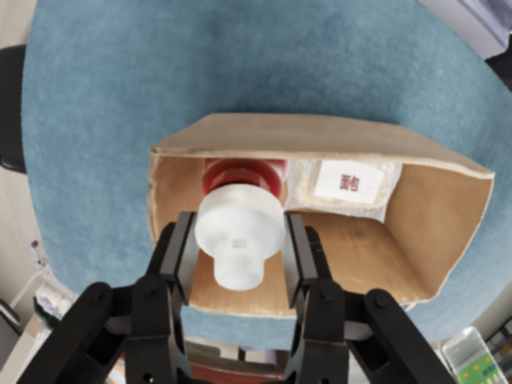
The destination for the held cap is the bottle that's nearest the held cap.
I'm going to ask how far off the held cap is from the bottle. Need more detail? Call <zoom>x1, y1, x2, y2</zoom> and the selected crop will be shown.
<zoom>140, 160, 330, 350</zoom>
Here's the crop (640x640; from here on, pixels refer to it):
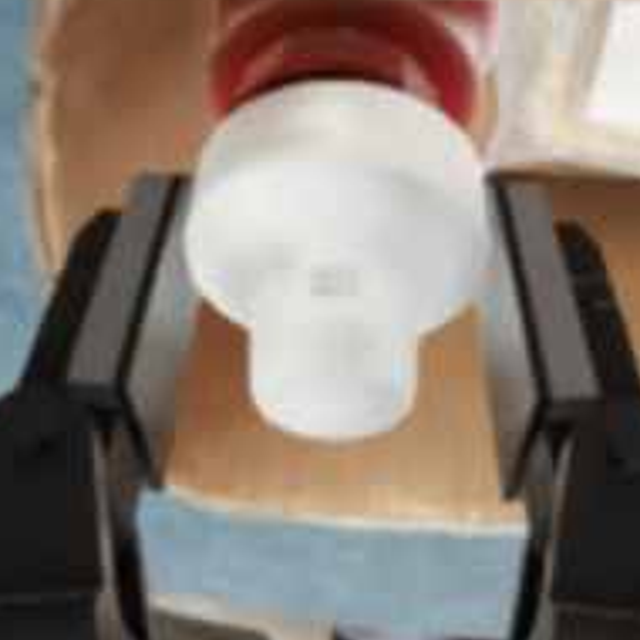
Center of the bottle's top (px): [329, 166]
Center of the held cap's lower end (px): [339, 189]
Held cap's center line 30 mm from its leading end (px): [333, 367]
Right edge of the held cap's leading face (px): [478, 202]
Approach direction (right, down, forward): [0.02, -0.45, 0.89]
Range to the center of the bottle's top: 12.0 cm
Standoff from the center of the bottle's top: 6.3 mm
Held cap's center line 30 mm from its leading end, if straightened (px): [321, 329]
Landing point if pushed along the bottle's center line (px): [343, 167]
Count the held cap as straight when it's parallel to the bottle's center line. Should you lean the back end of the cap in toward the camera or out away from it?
toward
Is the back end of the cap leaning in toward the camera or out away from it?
away
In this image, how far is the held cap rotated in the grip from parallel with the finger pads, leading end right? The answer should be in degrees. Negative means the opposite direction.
0.2
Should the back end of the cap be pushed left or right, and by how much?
Left, 4.3°
